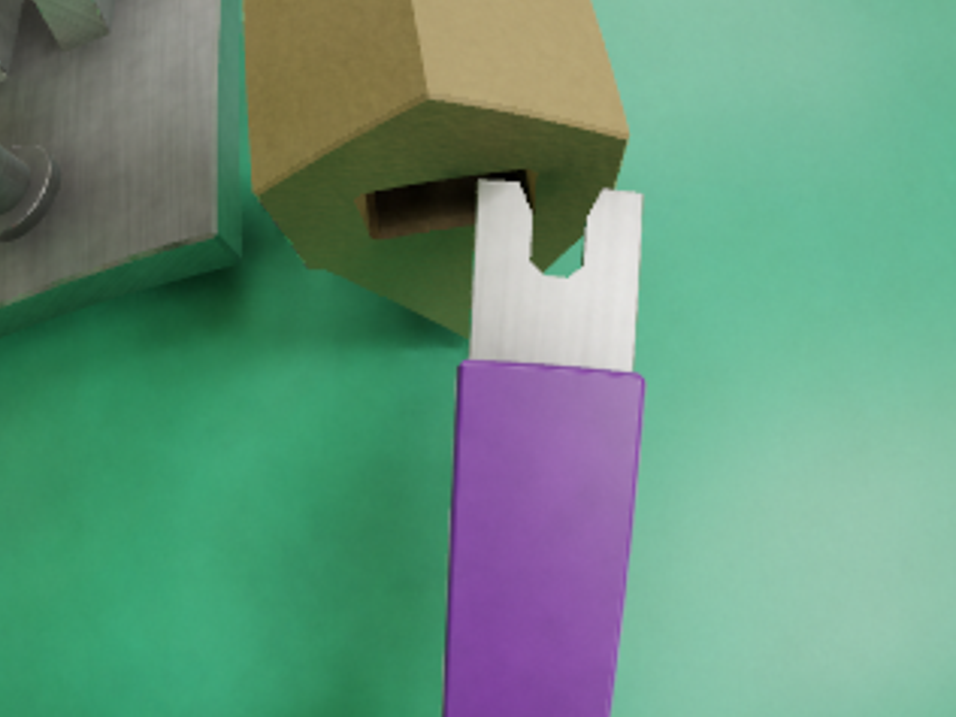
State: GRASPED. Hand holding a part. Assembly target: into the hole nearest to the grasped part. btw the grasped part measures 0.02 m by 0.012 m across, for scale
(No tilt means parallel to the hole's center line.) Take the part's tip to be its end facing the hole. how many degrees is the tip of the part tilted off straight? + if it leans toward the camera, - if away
+12°

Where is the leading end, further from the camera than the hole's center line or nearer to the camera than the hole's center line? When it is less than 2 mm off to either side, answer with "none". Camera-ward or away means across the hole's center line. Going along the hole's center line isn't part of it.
nearer

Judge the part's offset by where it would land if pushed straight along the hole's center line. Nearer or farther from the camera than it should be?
nearer

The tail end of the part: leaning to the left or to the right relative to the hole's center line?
left

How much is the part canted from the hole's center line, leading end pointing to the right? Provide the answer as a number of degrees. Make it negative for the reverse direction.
12

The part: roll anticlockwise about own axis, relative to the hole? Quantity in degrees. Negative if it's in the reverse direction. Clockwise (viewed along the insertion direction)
1
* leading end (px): (560, 188)
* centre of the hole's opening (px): (448, 205)
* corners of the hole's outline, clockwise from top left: (352, 195), (537, 167), (534, 217), (372, 241)
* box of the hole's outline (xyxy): [352, 167, 537, 241]
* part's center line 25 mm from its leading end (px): (548, 401)
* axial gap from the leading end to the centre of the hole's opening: 5.8 mm
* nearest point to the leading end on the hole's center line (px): (455, 243)
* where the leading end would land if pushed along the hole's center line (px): (551, 147)
